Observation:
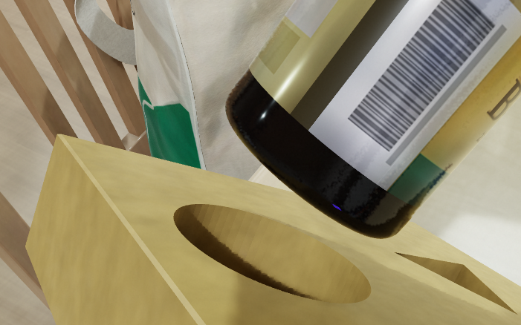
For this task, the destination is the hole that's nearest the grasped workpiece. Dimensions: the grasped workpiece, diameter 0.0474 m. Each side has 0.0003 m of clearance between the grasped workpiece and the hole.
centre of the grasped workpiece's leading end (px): (307, 174)
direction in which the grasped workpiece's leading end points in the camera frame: [-0.62, 0.73, 0.29]
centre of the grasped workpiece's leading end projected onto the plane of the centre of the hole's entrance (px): (276, 248)
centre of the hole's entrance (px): (275, 248)
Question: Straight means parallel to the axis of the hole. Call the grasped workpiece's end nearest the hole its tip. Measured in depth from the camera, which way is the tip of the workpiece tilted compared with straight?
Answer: Away from the camera
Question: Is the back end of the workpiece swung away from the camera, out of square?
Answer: No
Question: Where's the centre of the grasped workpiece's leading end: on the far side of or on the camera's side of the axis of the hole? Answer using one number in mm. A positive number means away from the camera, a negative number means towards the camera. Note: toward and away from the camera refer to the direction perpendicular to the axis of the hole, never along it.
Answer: 0.4
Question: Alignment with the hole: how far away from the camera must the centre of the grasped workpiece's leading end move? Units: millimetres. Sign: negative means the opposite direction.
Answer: -0.4
